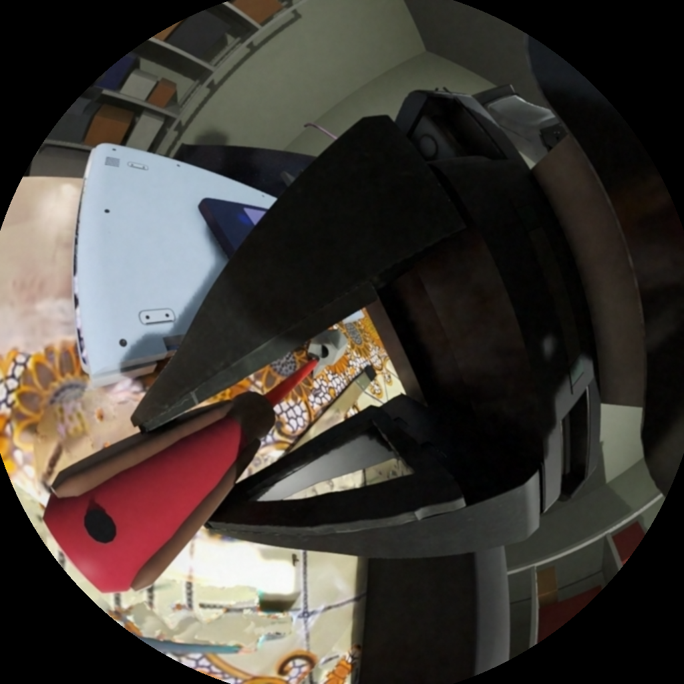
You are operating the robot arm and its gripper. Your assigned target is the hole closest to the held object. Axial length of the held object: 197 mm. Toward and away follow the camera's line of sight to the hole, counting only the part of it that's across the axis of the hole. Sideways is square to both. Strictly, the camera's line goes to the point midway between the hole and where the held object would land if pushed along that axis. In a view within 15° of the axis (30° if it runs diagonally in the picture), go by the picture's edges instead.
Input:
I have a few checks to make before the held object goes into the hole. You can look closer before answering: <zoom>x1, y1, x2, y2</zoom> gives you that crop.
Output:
<zoom>270, 310, 370, 410</zoom>
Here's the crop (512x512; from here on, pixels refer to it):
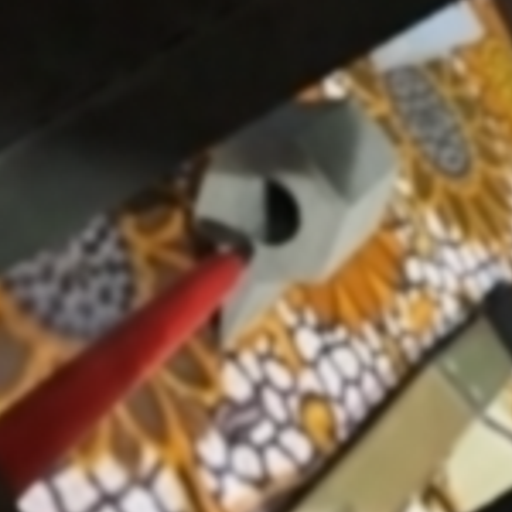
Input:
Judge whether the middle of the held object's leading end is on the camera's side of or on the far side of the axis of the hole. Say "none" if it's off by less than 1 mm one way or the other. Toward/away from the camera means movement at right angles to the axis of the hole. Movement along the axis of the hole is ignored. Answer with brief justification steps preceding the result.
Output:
Leading end at (251, 247), hole at (268, 213)
Gap along the axis ≈ 1.5 mm
Pushed straight in, it lands at (255, 244)
Its miss has a component of 29.4 px away from the camera
Scale that way ≈ 5.24 px/mm
Offset = 29.4 / 5.24 = 5.6 mm
Answer: far side
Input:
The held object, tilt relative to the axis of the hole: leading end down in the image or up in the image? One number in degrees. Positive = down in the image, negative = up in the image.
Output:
1
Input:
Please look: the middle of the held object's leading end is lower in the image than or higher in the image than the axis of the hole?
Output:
lower
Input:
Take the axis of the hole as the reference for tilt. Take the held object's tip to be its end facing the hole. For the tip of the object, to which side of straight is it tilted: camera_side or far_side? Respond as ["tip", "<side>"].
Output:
["tip", "far_side"]
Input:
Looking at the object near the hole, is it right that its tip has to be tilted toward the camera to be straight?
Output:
Yes
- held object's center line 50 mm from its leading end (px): (147, 325)
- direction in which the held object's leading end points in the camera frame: [0.17, -0.13, 0.98]
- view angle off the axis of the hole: 32 deg
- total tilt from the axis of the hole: 15 deg
